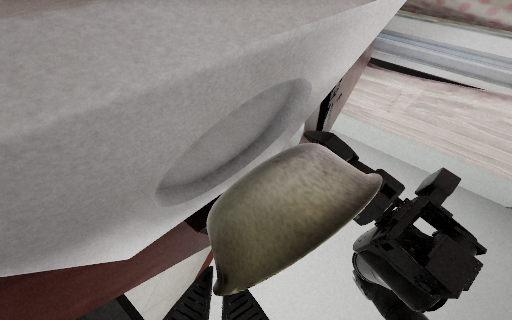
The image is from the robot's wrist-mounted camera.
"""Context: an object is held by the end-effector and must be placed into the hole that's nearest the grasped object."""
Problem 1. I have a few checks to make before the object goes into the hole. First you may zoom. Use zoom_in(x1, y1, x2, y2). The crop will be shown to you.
zoom_in(90, 0, 360, 270)
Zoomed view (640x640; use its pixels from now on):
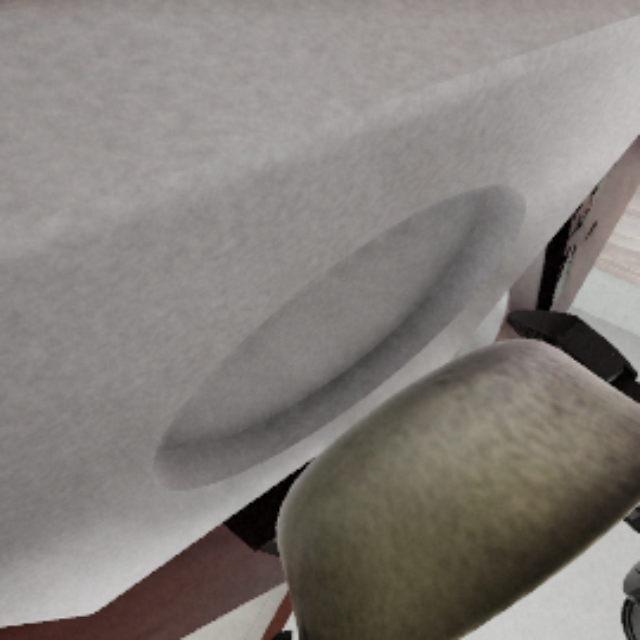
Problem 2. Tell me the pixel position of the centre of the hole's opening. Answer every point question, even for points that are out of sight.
[358, 357]
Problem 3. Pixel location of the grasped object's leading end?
[394, 408]
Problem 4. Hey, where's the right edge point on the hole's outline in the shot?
[521, 228]
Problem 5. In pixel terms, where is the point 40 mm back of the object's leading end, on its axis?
[482, 536]
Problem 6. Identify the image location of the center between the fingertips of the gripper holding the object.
[304, 636]
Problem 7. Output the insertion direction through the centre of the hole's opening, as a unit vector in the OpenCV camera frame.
[-0.62, -0.77, 0.16]
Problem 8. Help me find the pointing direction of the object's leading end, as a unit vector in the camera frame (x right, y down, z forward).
[-0.56, -0.81, 0.18]
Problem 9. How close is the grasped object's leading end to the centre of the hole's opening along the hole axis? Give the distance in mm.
9.5 mm
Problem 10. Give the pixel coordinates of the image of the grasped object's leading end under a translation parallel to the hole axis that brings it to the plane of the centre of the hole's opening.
[373, 381]
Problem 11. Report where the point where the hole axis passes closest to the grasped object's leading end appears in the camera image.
[386, 392]
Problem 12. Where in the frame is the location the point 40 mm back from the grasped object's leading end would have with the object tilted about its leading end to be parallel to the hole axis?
[490, 529]
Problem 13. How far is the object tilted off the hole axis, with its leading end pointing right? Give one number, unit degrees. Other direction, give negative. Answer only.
3.9
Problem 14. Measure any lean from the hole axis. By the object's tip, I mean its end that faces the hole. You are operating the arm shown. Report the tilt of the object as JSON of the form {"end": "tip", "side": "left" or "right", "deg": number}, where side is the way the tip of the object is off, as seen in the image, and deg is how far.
{"end": "tip", "side": "right", "deg": 3.9}
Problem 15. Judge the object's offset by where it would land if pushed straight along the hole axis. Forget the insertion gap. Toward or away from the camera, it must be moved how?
Toward the camera
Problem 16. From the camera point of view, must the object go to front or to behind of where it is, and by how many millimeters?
To front, 32.3 mm
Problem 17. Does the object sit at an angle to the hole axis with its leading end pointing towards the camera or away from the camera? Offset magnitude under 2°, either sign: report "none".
none
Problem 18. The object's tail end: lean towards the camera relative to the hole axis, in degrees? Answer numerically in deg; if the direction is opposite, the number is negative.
0.8
